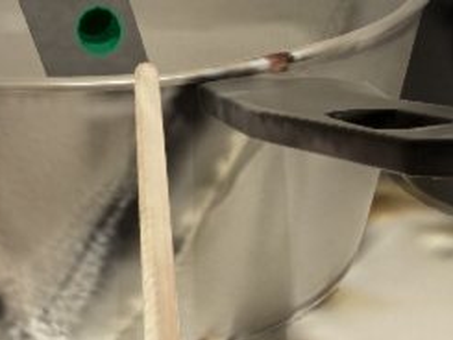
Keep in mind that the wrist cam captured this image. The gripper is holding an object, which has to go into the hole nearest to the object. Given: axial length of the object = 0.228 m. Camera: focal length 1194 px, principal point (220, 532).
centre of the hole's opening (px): (99, 30)
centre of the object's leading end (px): (146, 73)
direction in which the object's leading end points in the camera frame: [-0.06, -0.65, 0.75]
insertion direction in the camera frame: [-0.20, -0.58, 0.79]

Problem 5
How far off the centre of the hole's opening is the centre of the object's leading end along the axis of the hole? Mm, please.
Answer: Can't tell exactly when looking along the axis: about 44 to 78 mm. A side view would settle it.
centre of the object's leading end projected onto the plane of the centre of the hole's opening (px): (111, 9)
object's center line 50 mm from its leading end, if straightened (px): (187, 151)

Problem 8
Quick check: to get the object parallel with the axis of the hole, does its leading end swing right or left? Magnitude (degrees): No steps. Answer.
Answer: left, 8 degrees

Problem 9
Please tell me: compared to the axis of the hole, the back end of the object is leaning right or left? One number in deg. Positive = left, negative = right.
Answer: +8

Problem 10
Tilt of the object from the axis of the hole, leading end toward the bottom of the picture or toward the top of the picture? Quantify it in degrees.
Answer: up, 4 degrees

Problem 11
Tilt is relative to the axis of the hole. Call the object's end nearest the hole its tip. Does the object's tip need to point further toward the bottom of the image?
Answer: Yes

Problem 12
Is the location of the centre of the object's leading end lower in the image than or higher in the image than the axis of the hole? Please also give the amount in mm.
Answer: higher, 5 mm

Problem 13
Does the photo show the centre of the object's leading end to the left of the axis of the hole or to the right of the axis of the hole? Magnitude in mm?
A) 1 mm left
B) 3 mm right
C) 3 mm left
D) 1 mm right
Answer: B

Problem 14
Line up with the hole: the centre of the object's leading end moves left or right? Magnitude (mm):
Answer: left, 3 mm
